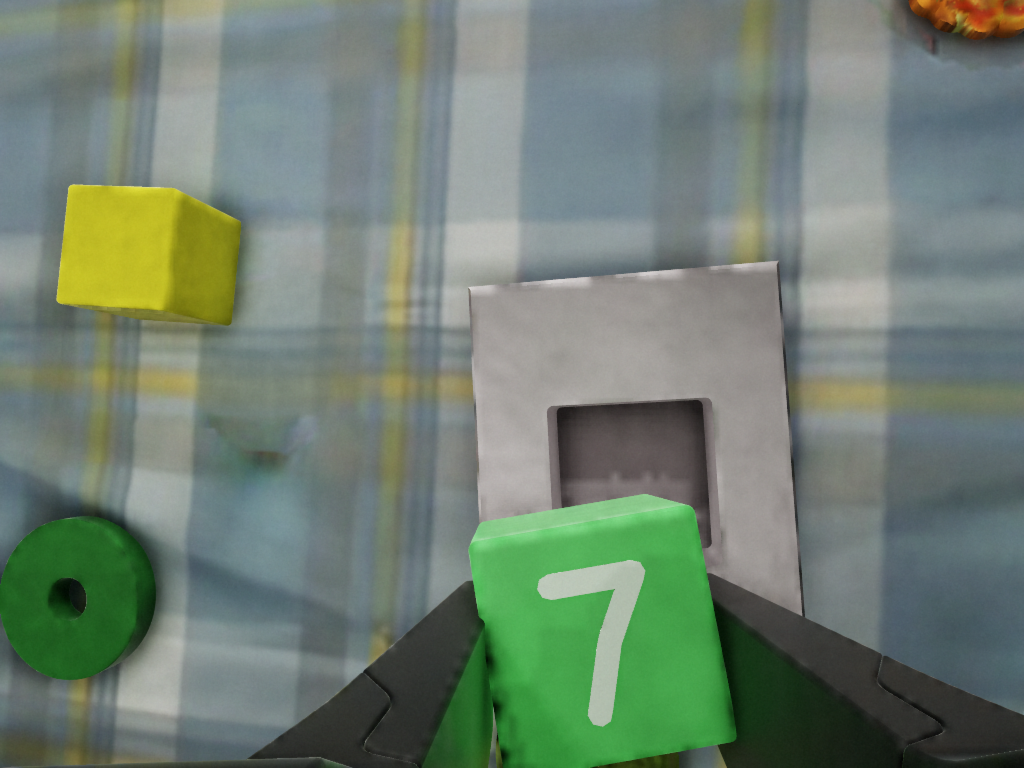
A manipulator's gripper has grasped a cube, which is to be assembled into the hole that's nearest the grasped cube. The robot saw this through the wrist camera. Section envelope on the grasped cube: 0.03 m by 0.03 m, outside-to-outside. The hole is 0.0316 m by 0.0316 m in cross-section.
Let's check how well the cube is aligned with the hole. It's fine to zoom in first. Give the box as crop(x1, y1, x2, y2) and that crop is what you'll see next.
crop(290, 238, 820, 768)
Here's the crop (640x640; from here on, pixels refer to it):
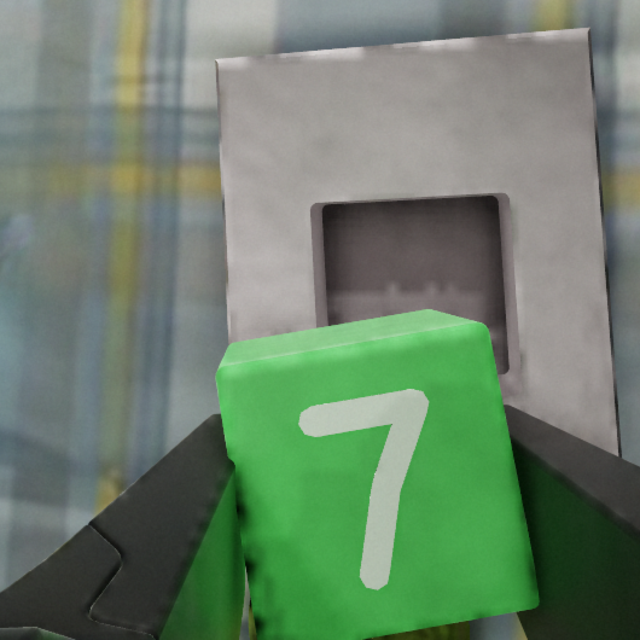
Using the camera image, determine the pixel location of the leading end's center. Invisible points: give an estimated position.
x=349, y=432
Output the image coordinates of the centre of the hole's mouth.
x=413, y=296
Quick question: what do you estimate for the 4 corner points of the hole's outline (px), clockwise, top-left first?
x=309, y=203, x=509, y=192, x=522, y=395, x=320, y=398
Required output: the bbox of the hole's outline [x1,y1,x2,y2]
[309, 192, 522, 398]
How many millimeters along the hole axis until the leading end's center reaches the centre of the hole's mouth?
Hard to tell from nearly end-on: probably 6 to 21 mm. A look from the side would help.
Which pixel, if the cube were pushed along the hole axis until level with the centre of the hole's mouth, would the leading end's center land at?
x=357, y=405
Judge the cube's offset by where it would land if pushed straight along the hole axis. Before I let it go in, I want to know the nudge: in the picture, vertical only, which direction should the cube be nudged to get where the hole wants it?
Up
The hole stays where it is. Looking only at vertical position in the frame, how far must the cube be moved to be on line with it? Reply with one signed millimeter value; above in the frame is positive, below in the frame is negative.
+17 mm
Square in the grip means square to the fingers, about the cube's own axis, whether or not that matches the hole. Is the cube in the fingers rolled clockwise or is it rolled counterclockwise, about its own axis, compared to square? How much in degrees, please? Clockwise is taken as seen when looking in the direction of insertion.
counterclockwise, 8 degrees
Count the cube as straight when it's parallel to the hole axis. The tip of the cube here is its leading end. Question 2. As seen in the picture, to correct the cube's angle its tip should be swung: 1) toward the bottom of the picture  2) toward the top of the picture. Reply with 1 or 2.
2
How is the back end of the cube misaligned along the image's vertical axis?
Tilted up
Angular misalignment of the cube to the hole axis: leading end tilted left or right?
left
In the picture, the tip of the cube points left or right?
left
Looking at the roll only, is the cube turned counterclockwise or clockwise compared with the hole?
counterclockwise
